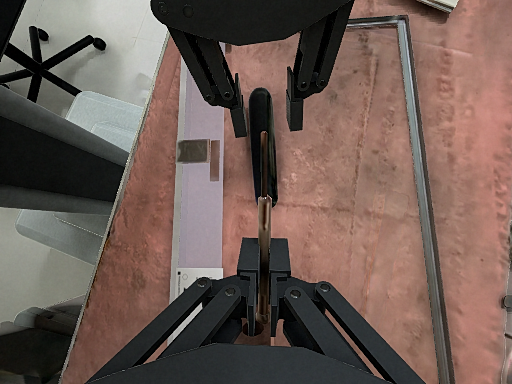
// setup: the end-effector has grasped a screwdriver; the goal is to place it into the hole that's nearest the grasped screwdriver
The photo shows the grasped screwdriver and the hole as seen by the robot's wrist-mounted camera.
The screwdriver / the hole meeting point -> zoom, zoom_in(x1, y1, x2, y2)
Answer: zoom_in(190, 250, 290, 350)
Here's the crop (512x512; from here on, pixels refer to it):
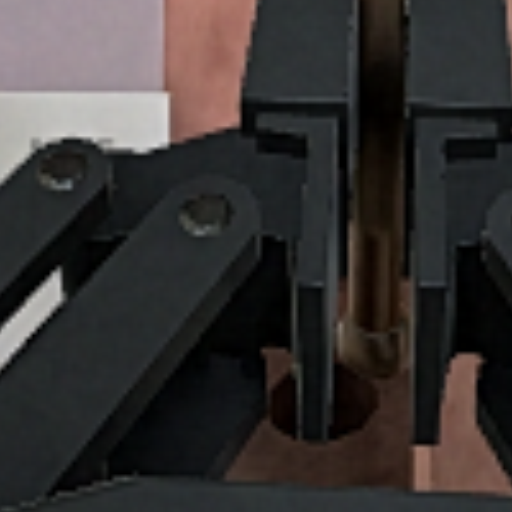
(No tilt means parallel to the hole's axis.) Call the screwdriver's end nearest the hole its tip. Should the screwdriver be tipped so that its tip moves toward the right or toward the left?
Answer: Its tip should move toward the right.
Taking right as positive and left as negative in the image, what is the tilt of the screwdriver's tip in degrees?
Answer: -2°
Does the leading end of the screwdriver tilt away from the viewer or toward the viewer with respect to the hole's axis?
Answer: away
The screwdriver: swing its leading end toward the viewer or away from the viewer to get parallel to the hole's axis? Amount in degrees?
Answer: toward, 19°
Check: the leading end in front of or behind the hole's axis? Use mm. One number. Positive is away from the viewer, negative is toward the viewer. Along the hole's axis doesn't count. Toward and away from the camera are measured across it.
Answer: -0.7
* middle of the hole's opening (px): (321, 400)
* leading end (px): (377, 346)
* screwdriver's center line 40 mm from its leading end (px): (380, 31)
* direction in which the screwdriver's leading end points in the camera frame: [0.01, 0.90, 0.43]
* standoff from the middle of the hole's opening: 5.7 mm
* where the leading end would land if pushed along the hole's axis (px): (380, 400)
